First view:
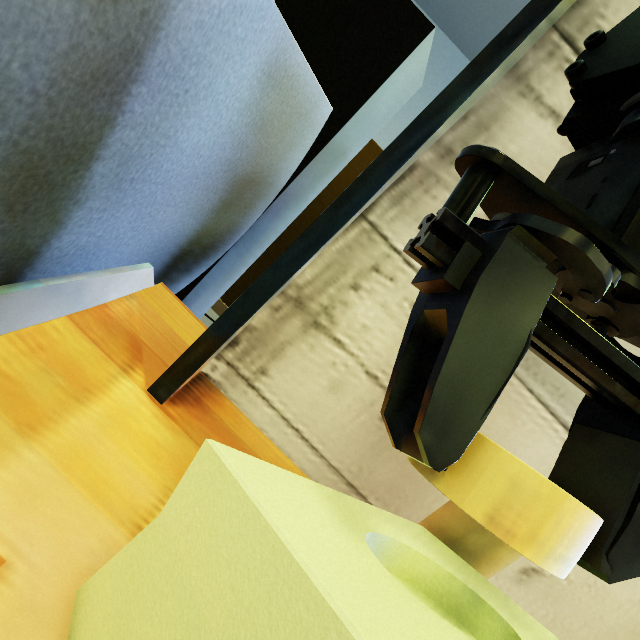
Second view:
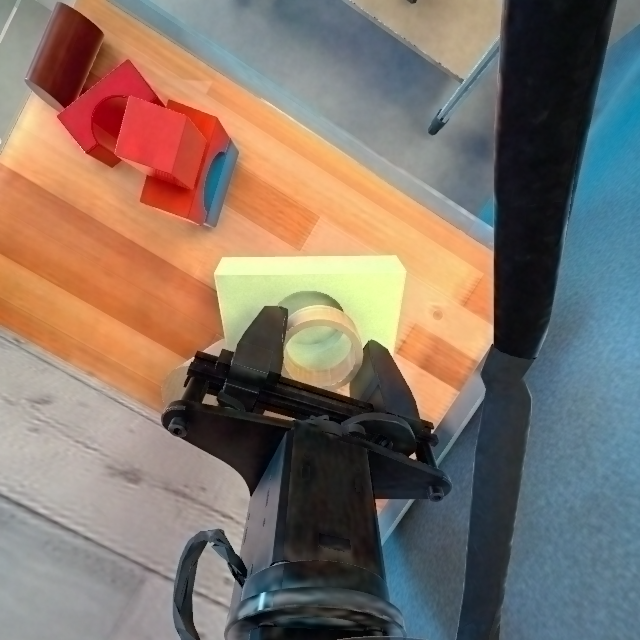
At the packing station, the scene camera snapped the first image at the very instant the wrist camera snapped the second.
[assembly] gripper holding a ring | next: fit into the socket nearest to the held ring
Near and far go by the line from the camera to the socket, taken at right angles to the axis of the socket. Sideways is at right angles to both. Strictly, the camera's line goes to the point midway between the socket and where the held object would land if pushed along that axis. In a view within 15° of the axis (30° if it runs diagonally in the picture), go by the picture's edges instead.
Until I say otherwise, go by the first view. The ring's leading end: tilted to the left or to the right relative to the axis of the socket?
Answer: Left

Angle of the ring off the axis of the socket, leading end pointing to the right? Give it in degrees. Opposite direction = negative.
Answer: -6

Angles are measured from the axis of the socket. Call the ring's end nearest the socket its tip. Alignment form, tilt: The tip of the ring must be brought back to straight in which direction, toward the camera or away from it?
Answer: The tip must be brought back 2° toward the camera.

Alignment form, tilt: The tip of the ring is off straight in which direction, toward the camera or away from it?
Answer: The tip is off straight by 2° away from the camera.

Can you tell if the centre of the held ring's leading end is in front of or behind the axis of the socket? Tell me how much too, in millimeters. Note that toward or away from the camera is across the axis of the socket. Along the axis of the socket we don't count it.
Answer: In front, 5.2 mm

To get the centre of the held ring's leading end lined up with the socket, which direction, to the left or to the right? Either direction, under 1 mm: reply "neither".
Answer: neither
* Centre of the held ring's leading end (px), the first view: [479, 511]
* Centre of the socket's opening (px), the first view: [441, 587]
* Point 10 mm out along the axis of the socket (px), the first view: [461, 549]
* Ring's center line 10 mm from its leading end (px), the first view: [503, 476]
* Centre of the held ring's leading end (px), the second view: [318, 341]
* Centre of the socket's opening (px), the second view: [308, 324]
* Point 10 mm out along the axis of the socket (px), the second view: [308, 334]
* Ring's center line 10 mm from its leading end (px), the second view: [319, 352]
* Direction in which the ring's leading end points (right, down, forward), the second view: [-0.03, -0.44, 0.90]
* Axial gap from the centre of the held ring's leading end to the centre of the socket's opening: 20.4 mm
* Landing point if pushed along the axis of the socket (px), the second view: [316, 320]
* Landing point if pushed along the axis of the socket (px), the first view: [437, 590]

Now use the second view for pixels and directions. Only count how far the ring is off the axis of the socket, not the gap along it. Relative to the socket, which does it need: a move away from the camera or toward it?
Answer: away

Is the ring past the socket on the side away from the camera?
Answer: No
